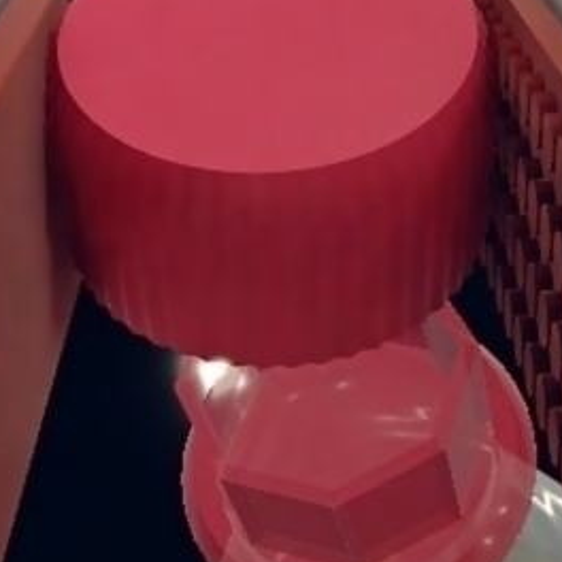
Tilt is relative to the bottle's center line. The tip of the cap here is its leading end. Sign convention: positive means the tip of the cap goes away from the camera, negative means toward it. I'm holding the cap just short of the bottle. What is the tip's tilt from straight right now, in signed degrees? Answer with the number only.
-5
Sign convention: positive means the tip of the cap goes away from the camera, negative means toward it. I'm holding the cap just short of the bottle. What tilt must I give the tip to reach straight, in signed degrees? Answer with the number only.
5
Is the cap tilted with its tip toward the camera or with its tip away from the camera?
It's tilted 5° with its tip toward the camera.
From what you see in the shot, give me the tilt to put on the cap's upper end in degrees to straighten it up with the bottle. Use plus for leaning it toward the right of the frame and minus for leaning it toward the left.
-11°
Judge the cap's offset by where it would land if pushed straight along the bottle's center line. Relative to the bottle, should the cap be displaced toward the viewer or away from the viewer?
Toward the viewer
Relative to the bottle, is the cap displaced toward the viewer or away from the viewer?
Away from the viewer
